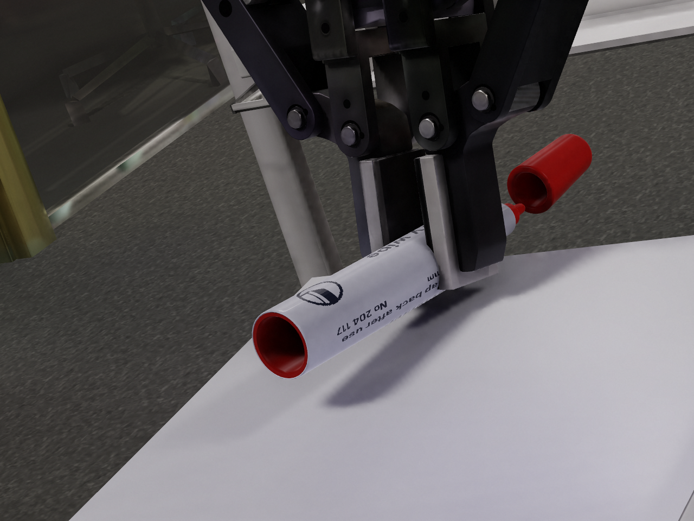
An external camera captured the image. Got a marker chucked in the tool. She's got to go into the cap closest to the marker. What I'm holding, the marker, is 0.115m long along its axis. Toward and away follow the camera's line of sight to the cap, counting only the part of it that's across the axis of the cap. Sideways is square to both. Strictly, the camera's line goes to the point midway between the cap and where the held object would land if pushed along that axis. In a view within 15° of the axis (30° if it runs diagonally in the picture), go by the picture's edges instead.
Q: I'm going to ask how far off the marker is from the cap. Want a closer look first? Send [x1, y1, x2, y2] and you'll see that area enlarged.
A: [480, 140, 580, 240]
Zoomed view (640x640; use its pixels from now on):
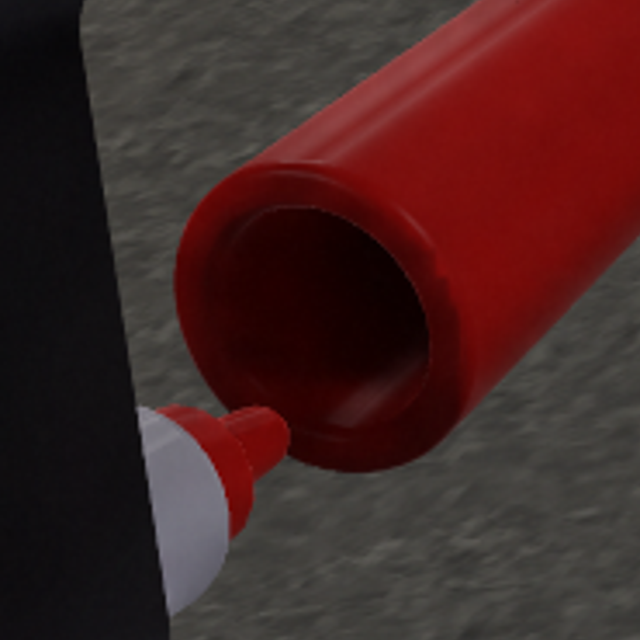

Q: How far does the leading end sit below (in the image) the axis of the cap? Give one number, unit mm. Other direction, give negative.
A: +2.5
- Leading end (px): (285, 422)
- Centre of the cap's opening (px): (315, 325)
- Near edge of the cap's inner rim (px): (388, 261)
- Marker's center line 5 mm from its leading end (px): (228, 455)
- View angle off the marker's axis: 38°
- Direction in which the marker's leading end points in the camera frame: [0.61, -0.33, 0.72]
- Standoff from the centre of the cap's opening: 5.2 mm
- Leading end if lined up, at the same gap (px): (260, 371)
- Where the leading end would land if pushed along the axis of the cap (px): (340, 374)
